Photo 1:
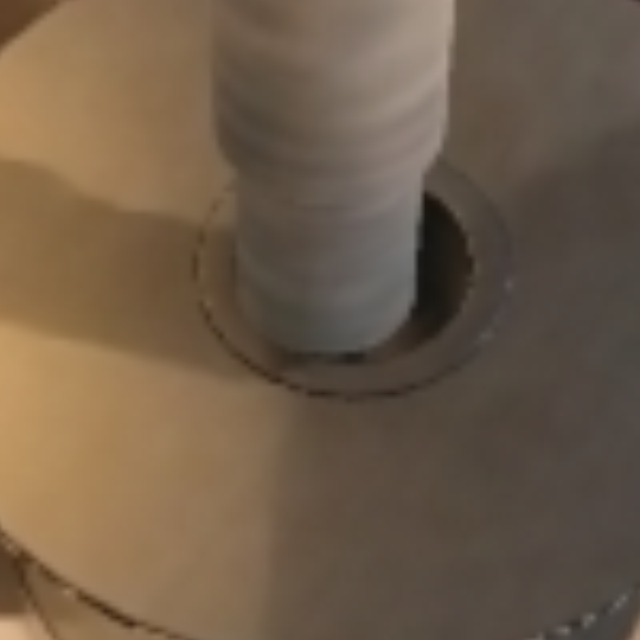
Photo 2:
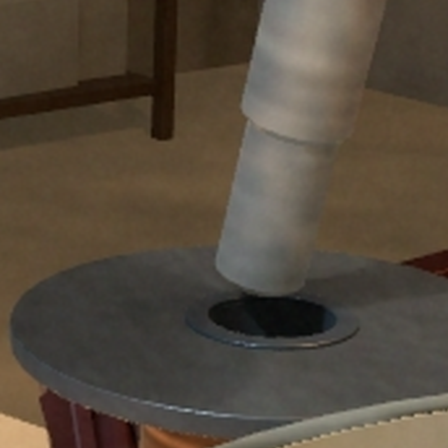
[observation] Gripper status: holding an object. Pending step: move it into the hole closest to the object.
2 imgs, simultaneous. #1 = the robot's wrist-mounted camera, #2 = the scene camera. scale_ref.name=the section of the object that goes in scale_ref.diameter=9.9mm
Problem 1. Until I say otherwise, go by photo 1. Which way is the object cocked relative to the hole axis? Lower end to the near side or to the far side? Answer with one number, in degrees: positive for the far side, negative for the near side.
-12
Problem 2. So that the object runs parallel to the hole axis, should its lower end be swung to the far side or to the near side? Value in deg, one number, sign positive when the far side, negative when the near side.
12
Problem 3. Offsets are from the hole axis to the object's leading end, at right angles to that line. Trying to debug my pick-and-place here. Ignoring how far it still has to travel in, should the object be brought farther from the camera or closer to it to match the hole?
Farther
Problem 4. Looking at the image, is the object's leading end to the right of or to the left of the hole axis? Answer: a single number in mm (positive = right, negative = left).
-1.5
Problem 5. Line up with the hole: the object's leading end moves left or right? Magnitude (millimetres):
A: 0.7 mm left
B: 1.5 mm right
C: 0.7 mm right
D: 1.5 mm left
B
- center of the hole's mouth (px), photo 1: [354, 264]
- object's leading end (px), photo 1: [326, 298]
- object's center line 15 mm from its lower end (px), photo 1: [328, 163]
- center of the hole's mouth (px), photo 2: [272, 315]
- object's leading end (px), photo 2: [258, 279]
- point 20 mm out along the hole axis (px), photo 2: [282, 133]
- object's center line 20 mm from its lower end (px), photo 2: [299, 109]
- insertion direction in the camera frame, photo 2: [-0.07, 0.94, 0.33]
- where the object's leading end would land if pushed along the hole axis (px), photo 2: [257, 304]
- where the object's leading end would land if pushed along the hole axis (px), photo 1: [326, 312]
